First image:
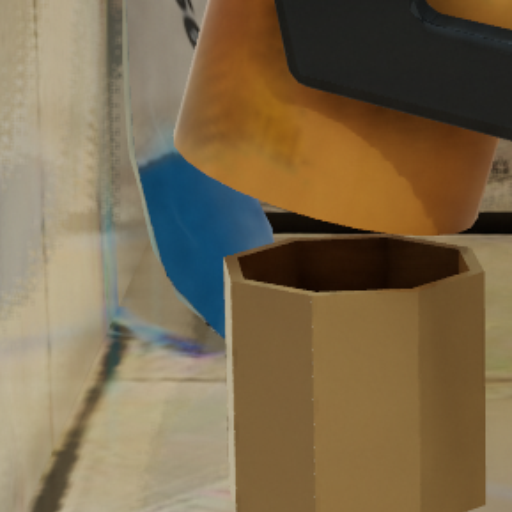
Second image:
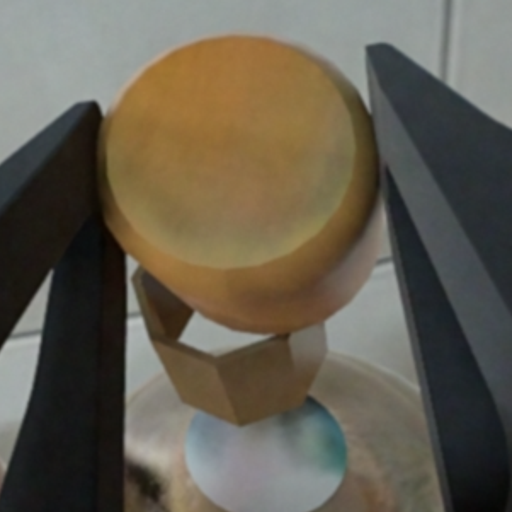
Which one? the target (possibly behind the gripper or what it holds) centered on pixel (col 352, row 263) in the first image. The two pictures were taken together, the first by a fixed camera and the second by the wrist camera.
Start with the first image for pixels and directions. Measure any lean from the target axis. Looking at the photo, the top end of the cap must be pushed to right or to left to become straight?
left
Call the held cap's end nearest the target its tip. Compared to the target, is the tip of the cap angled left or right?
Left.
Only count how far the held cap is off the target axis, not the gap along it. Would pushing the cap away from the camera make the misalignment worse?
Yes
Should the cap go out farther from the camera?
No
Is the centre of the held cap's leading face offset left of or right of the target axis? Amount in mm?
2.8 mm left
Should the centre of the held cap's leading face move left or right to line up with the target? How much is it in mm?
2.8 mm right
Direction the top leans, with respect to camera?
Toward the camera.
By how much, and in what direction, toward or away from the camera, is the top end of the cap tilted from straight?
4° toward the camera
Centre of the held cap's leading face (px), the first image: [325, 176]
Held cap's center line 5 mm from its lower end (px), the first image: [337, 133]
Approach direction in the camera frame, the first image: [0.02, 0.96, 0.29]
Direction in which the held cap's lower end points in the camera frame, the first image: [-0.26, 0.90, 0.34]
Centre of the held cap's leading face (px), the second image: [266, 220]
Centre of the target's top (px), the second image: [223, 278]
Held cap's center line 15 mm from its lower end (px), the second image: [255, 185]
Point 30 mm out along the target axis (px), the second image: [186, 153]
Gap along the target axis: 7.6 mm
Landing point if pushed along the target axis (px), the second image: [272, 248]
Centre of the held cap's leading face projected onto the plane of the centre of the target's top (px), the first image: [326, 246]
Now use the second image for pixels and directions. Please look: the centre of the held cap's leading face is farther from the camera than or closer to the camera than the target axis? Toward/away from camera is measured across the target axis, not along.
Farther
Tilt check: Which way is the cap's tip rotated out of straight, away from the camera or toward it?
The tip is rotated 16° away from the camera.
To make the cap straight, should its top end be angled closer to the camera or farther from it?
It should be angled farther from the camera.
